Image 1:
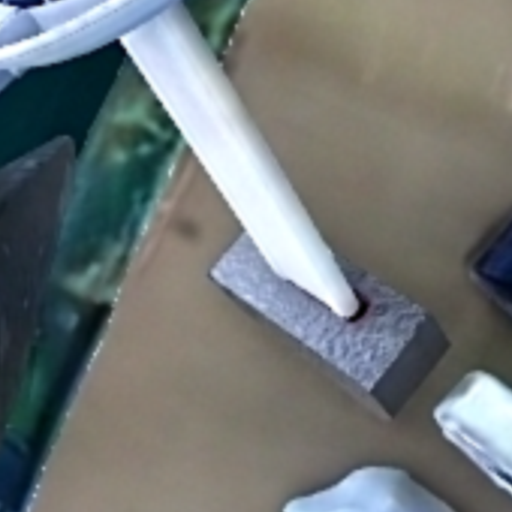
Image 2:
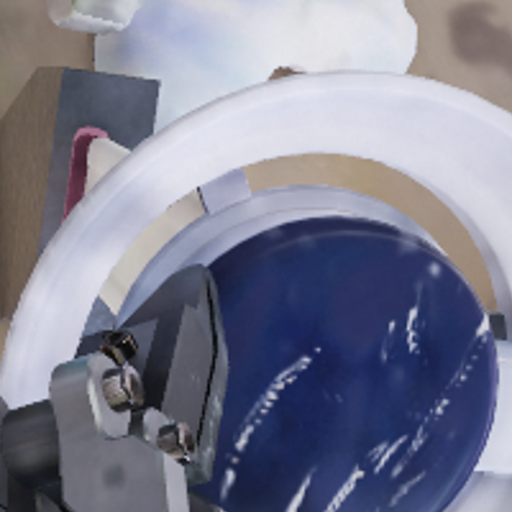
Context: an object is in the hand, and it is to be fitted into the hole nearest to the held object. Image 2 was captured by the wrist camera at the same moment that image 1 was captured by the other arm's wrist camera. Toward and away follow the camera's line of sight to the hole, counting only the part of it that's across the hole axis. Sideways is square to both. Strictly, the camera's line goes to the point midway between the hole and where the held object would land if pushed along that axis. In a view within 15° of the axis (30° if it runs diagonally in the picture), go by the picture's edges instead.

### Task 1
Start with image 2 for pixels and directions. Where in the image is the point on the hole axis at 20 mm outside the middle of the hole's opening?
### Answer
[100, 210]

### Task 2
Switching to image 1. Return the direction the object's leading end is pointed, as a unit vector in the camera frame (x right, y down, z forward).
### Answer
[0.38, 0.57, 0.73]

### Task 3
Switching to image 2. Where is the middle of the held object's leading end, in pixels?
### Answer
[92, 202]

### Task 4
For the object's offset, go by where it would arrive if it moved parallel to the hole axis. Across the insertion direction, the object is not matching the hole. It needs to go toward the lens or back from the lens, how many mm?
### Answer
Toward the lens, 2.3 mm.

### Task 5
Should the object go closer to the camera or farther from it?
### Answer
Closer

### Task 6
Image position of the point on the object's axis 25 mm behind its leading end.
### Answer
[108, 216]

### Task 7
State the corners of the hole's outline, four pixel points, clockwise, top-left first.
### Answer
[76, 132], [108, 136], [89, 273], [57, 270]

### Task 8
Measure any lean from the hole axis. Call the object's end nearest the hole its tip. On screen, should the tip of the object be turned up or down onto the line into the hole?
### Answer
down

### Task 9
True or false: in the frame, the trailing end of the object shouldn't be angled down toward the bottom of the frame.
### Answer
True

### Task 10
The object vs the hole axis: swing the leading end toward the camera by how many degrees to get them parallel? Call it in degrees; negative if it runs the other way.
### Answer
4.5

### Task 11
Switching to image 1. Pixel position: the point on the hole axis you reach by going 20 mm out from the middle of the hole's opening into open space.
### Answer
[303, 262]

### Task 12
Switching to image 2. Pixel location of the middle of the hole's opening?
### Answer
[82, 203]

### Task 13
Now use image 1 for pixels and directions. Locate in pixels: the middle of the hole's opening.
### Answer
[320, 284]

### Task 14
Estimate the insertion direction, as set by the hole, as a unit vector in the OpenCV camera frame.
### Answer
[0.40, 0.46, 0.79]

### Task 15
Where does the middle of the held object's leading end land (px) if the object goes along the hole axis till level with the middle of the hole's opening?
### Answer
[318, 290]

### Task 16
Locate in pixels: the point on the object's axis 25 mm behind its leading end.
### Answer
[294, 253]

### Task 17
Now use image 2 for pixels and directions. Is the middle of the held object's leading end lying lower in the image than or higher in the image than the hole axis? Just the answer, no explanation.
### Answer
Higher

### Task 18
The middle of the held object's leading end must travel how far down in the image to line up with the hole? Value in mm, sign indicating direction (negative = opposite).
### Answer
1.8

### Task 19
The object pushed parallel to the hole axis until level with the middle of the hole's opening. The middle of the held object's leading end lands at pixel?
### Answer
[89, 201]

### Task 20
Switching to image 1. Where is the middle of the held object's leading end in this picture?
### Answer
[315, 286]
